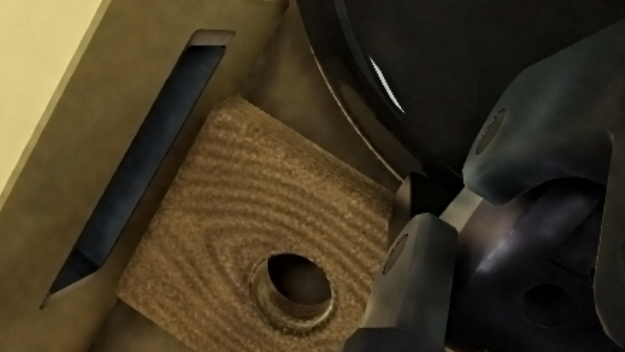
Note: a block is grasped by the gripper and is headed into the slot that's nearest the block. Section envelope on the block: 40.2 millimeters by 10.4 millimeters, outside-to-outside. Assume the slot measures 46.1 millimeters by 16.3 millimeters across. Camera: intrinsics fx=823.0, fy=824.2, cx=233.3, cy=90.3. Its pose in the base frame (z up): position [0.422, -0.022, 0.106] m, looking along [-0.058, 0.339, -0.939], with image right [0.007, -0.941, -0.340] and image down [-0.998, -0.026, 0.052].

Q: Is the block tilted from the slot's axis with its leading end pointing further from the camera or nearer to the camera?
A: nearer
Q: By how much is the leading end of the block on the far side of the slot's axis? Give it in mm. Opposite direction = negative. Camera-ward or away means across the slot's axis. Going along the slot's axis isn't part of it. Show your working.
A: Leading end at [171, 193], slot at [139, 168]
Gap along the axis ≈ 3.8 mm
Pushed straight in, it lands at [153, 181]
Its miss has a component of 19.4 px further from the camera
Scale that way ≈ 1.73 px/mm
Offset = 19.4 / 1.73 = 11.2 mm
Final answer: 11.2
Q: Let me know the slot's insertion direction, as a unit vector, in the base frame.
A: [0.52, 0.86, 0.00]
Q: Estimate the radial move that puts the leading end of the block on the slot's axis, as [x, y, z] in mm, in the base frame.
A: [3.8, -2.3, 10.3]
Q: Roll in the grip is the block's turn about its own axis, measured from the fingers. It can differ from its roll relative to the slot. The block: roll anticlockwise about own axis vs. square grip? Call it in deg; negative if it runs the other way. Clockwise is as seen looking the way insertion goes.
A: 5
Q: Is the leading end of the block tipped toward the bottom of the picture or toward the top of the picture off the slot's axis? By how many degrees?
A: down, 3°
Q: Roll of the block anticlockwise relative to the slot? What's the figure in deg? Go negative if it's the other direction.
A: 6
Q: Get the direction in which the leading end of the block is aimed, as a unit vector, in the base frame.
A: [0.51, 0.86, 0.10]
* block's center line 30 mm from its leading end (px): [320, 292]
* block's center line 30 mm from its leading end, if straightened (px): [315, 299]
